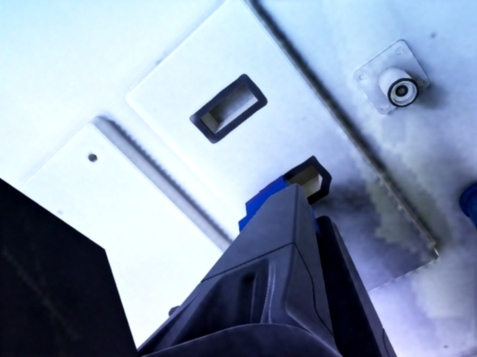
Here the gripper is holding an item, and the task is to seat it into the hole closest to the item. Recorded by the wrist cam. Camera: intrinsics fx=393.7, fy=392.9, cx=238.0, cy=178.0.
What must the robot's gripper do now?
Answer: Tilt the item's tail end 10 degrees left and 4 degrees to the near side, pivoting on its leading end. Shift the item 9.6 mm right and 1.4 mm to the near side. Then push it straight in.
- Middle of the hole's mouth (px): [298, 189]
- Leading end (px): [270, 196]
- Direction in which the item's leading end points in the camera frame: [-0.06, -0.54, 0.84]
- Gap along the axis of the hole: 3.1 mm
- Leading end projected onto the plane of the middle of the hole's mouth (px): [270, 191]
